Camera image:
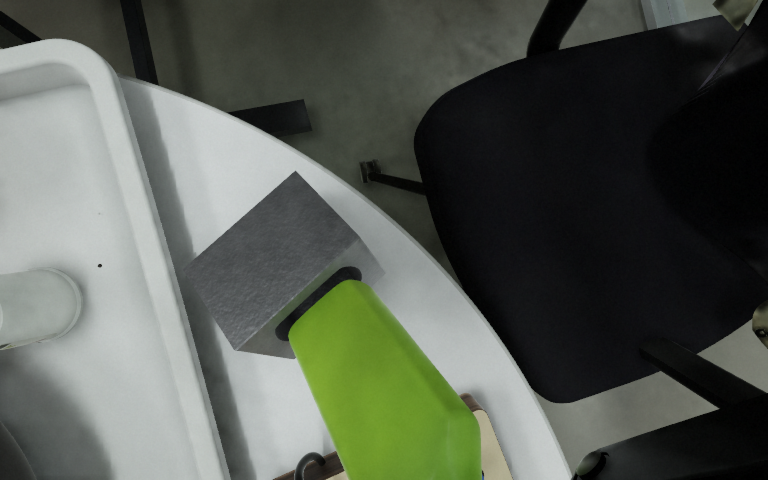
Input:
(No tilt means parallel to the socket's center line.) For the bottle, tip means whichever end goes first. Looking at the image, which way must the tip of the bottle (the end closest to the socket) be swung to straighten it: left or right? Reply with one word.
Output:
left

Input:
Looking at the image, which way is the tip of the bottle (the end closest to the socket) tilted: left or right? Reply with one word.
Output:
right

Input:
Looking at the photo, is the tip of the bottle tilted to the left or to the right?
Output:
To the right.

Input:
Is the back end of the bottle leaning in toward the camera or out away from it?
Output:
toward

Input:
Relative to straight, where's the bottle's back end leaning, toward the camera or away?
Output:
It's leaning toward the camera.

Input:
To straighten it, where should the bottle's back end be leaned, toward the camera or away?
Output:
It should be leaned away from the camera.
